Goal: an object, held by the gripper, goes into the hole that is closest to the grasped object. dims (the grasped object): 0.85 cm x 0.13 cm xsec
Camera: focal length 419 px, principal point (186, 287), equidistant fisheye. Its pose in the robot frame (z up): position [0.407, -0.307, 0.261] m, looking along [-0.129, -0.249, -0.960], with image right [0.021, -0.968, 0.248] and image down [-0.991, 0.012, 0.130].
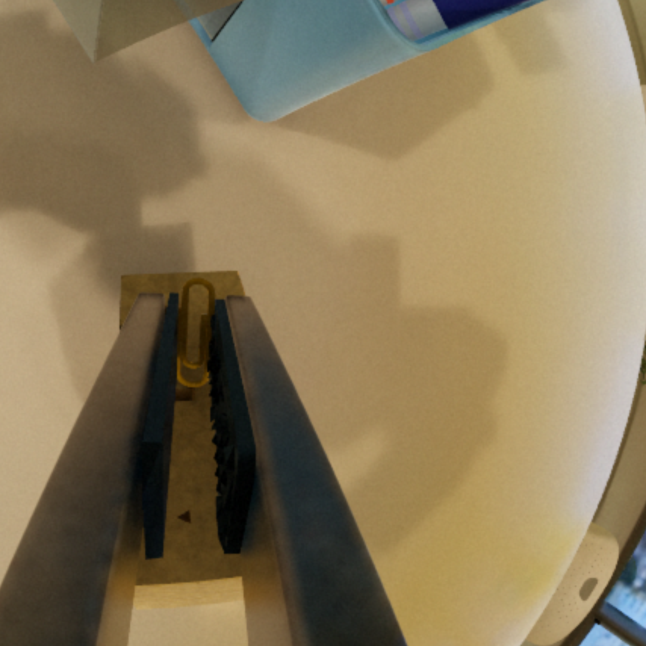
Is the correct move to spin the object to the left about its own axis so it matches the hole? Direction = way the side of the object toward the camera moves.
no

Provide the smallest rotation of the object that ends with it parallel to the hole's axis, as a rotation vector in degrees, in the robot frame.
[0, -11, 2]

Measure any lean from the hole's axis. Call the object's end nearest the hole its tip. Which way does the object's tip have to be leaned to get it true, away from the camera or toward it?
Away

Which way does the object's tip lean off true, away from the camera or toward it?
Toward

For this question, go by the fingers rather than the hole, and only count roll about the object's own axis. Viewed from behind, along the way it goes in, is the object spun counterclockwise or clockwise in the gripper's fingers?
clockwise

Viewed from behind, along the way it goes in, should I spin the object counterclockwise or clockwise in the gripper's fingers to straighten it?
counterclockwise

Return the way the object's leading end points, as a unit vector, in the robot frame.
[-0.93, -0.08, -0.34]

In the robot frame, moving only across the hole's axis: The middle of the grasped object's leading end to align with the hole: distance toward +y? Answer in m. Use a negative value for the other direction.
0.0043

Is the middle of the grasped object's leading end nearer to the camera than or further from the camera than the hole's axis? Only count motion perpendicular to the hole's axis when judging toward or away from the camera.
further

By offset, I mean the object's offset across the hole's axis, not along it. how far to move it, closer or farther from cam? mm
closer, 0.8 mm

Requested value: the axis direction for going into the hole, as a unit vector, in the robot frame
[-0.85, -0.12, -0.52]

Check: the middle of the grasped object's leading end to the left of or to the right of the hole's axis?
right

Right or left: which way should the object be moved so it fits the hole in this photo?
left
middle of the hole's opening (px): (173, 395)
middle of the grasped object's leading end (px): (191, 386)
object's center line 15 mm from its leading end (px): (193, 336)
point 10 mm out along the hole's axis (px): (173, 369)
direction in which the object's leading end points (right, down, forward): [-0.02, 0.88, 0.47]
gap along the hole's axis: 0.0028 m
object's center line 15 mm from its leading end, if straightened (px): (194, 345)
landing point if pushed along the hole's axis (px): (191, 393)
